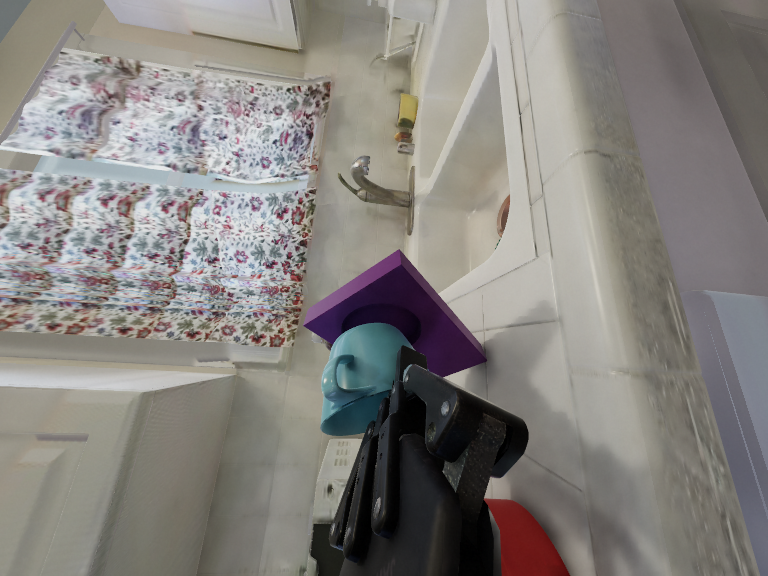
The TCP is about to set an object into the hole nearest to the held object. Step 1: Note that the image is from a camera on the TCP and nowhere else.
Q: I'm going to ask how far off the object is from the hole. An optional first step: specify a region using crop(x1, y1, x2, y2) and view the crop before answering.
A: crop(290, 250, 470, 430)
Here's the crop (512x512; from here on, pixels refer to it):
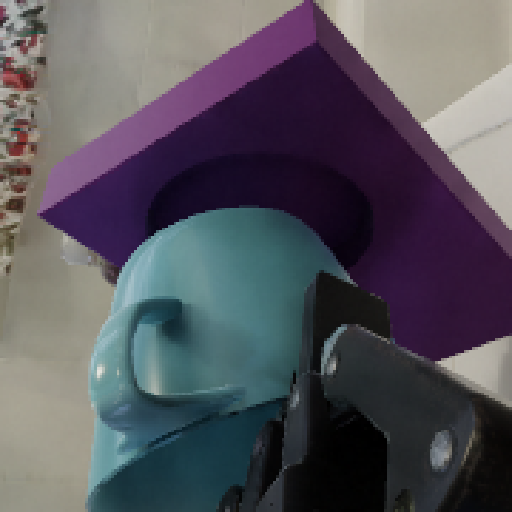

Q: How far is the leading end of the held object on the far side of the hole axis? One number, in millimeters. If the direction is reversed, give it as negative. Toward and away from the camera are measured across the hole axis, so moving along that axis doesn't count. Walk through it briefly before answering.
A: Leading end at [218, 260], hole at [260, 232]
Gap along the axis ≈ 11.5 mm
Pushed straight in, it lands at [219, 233]
Its miss has a component of 1.8 px farther from the camera
Scale that way ≈ 1.8 px/mm
Offset = 1.8 / 1.8 = 1.0 mm
So: 1.0

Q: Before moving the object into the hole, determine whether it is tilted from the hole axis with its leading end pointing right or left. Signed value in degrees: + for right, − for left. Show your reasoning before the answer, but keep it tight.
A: Leading end at [218, 260]
50 mm back along its center line: [254, 409]
If it were straight, that would be at [211, 406]
The difference has a component of 42.4 px right
At about 3.49 px/mm, that's 42.4 / 3.49 = 12.1 mm
Its back end leans asin(12.1 / 50) = 14° that way, so its leading end points left
So: -14

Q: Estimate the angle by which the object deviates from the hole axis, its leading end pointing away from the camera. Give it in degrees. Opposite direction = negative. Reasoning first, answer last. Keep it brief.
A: If it were straight, the object would be seen about 54° from end-on
It's seen about 61° from end-on
Its back end leans 61 - 54 = 7° farther from the camera, so its leading end points closer to the camera
So: -7

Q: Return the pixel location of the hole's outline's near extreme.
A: [264, 150]

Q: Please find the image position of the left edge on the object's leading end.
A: [121, 281]

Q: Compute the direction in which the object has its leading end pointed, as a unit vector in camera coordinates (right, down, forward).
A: [-0.26, -0.72, 0.65]

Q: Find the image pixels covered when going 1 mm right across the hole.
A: 2.8
